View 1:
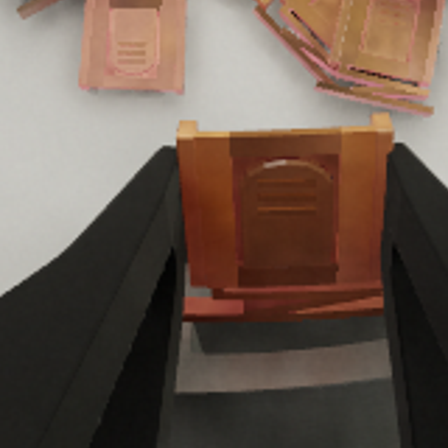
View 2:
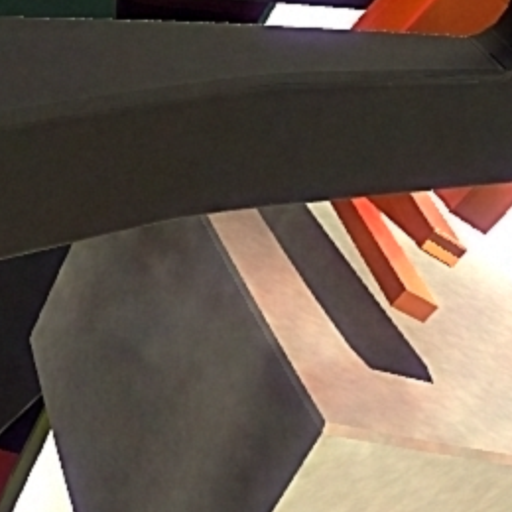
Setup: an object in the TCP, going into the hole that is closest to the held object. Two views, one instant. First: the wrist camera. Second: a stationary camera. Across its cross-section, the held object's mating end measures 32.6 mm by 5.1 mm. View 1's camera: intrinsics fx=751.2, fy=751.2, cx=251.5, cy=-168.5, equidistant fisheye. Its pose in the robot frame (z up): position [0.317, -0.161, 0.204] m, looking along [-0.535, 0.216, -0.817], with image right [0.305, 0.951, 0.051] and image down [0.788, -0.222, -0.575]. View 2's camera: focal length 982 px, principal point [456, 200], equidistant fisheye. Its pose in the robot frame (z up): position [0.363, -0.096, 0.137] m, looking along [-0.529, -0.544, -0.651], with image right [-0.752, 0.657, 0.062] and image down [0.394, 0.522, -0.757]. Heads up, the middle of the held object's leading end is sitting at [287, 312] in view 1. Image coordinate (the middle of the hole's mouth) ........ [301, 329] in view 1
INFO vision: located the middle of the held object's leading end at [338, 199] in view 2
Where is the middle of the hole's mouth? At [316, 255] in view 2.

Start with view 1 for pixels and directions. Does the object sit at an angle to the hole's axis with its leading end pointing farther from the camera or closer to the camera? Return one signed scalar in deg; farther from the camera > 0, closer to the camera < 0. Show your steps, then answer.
Leading end at [287, 312]
30 mm back along its center line: [285, 163]
If it were straight, that would be at [264, 188]
The difference has a component of 23.8 px farther from the camera
At about 5.09 px/mm, that's 23.8 / 5.09 = 4.7 mm
Its back end leans asin(4.7 / 30) = 9° that way, so its leading end points closer to the camera
Answer: -9

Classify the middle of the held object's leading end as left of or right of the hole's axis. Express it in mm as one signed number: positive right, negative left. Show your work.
Leading end at [287, 312], hole at [301, 329]
Gap along the axis ≈ 5.2 mm
Pushed straight in, it lands at [290, 329]
Its miss has a component of 10.8 px left
Scale that way ≈ 6.25 px/mm
Offset = 10.8 / 6.25 = 1.7 mm
Answer: -1.7

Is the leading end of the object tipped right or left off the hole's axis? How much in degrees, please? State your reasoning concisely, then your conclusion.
Leading end at [287, 312]
30 mm back along its center line: [285, 163]
If it were straight, that would be at [264, 188]
The difference has a component of 25.0 px right
At about 7.49 px/mm, that's 25.0 / 7.49 = 3.3 mm
Its back end leans asin(3.3 / 30) = 6° that way, so its leading end points left
Answer: 6 degrees left

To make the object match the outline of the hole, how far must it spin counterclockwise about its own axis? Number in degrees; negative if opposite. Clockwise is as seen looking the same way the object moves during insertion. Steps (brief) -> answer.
Across its leading end, its midline runs from [182, 313] to [391, 305]
Matched to the hole, that would run from [182, 313] to [391, 306]
So it's rolled about 1° counterclockwise
Answer: -1
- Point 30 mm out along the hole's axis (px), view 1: [281, 212]
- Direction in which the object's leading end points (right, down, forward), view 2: [-0.67, 0.72, 0.17]
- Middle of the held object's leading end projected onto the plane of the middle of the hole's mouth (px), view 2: [310, 246]

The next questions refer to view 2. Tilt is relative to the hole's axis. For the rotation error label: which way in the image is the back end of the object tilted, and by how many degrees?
Right, 11°
